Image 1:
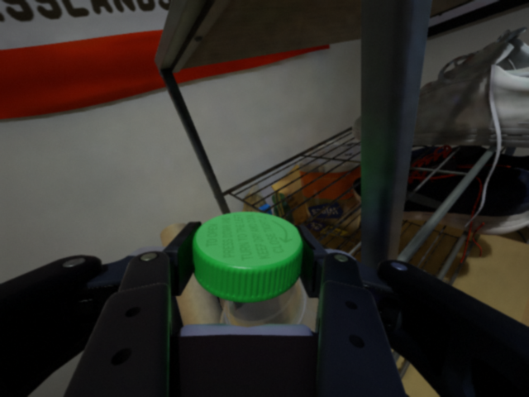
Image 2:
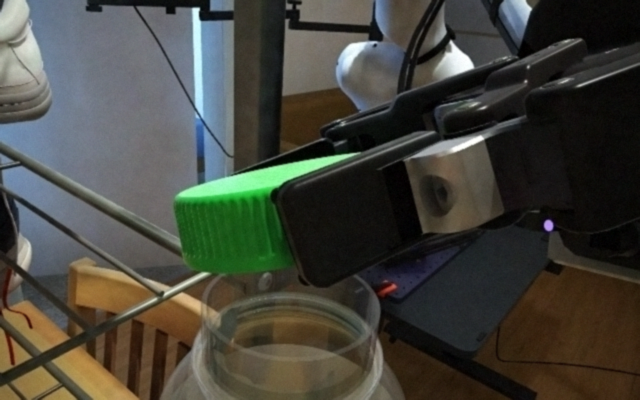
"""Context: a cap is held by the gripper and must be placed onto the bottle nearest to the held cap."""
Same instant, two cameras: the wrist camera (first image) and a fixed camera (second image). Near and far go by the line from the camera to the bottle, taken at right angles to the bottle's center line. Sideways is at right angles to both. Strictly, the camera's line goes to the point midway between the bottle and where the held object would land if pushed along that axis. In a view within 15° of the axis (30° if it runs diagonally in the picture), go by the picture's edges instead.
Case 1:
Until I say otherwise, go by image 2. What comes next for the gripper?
Tilt the cap's upper end 14 degrees right and 14 degrees towards the camera, pivoting on its lower end. Then slide it straight on.
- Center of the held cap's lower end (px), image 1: (248, 258)
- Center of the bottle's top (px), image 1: (257, 280)
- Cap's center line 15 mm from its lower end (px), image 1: (249, 235)
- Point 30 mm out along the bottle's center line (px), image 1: (243, 245)
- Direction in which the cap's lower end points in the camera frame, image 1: [-0.07, 0.94, 0.33]
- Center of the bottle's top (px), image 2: (291, 299)
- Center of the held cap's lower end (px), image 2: (297, 234)
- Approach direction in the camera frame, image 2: [-0.07, 0.92, 0.39]
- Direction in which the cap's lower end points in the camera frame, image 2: [0.19, 0.97, 0.16]
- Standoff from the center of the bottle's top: 20.4 mm
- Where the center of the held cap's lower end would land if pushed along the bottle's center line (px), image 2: (293, 298)
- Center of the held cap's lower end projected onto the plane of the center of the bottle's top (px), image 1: (257, 280)
